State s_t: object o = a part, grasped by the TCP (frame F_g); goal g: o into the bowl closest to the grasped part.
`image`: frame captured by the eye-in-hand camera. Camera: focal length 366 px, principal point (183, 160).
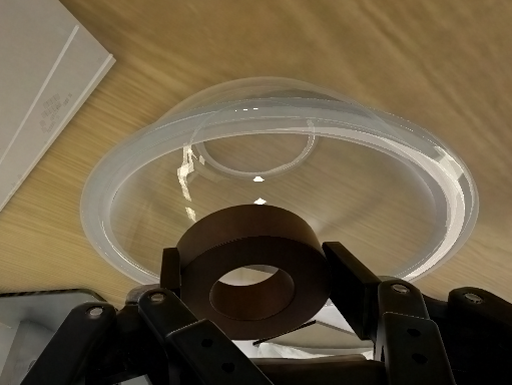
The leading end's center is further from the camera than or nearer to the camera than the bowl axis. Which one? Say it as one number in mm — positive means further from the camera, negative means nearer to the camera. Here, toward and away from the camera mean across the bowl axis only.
-10.5
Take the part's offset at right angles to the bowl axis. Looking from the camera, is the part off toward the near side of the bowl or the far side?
Near side
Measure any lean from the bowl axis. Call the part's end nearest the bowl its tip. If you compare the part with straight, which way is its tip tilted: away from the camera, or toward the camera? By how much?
Away from the camera, 16 degrees
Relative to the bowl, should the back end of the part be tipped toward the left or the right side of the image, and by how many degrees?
Toward the left side, 9 degrees
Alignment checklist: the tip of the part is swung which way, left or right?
left
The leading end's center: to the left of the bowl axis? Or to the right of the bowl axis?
left
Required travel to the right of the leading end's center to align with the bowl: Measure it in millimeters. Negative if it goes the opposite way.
+7.7
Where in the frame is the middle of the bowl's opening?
(261, 247)
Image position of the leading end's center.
(244, 259)
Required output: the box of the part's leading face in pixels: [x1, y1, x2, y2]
[172, 202, 318, 305]
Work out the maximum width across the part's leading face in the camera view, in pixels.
147
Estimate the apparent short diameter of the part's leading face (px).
101
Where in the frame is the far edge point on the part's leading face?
(250, 304)
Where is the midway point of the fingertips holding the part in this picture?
(248, 258)
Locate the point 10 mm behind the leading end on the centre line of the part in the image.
(248, 277)
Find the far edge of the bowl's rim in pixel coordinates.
(261, 306)
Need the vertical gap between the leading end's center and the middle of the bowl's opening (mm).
11.6
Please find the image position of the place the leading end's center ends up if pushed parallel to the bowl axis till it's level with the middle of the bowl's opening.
(244, 236)
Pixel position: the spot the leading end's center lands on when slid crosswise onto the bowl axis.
(262, 270)
